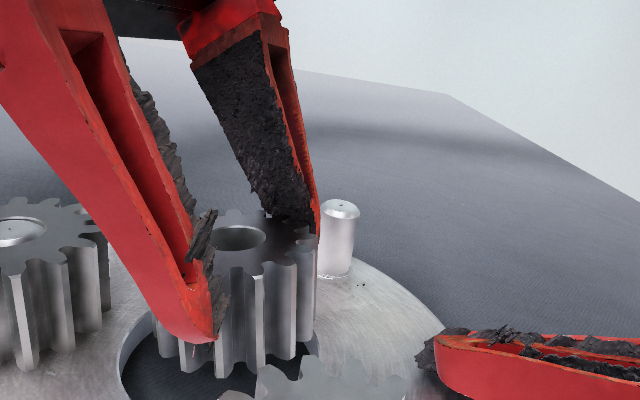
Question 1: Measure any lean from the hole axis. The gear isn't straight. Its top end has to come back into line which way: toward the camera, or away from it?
toward
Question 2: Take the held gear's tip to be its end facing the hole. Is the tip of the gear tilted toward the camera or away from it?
toward
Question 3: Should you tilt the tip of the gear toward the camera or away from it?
away
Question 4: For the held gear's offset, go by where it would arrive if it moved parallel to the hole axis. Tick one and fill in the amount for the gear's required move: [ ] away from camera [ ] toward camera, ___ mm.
Toward camera, 4 mm
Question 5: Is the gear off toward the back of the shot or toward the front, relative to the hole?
Toward the back
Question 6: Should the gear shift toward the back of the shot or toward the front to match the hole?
Toward the front
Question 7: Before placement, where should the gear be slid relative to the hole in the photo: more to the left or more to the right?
It should be slid more to the left.
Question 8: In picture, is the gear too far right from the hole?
Yes
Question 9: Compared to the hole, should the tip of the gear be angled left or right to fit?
Left.
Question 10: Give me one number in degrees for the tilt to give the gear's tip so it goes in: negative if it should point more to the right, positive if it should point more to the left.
+6.0°
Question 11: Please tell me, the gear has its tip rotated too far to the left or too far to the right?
Too far to the right.
